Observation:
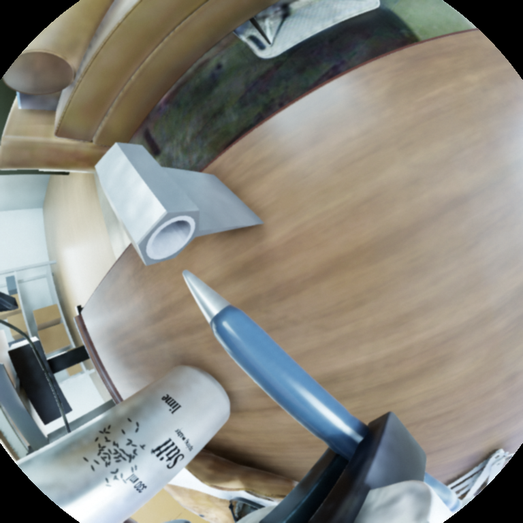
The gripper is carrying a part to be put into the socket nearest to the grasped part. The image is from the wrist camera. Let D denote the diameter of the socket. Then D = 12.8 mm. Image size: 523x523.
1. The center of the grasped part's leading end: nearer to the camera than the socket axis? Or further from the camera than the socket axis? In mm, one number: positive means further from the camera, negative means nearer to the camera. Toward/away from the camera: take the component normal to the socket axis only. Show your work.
Leading end at [183, 270], socket at [171, 238]
Gap along the axis ≈ 9.4 mm
Pushed straight in, it lands at [164, 245]
Its miss has a component of 1.3 px further from the camera
Scale that way ≈ 1.87 px/mm
Offset = 1.3 / 1.87 = 0.7 mm
Answer: 0.7

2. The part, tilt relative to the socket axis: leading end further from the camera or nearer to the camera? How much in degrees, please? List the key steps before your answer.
If it were straight, the part would be seen about 67° from end-on
It's seen about 63° from end-on
Its back end leans 67 - 63 = 4° nearer to the camera, so its leading end points further from the camera
Answer: further, 4°

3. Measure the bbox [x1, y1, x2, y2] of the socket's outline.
[151, 220, 190, 255]

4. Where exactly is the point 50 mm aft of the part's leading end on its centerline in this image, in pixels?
[324, 416]

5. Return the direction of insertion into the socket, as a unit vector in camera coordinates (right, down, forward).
[-0.67, -0.71, 0.20]

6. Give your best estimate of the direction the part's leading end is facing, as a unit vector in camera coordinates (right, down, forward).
[-0.69, -0.68, 0.26]

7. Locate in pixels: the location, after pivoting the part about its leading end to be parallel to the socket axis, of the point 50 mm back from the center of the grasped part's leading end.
[316, 414]

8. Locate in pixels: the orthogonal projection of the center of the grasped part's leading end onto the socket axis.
[190, 263]
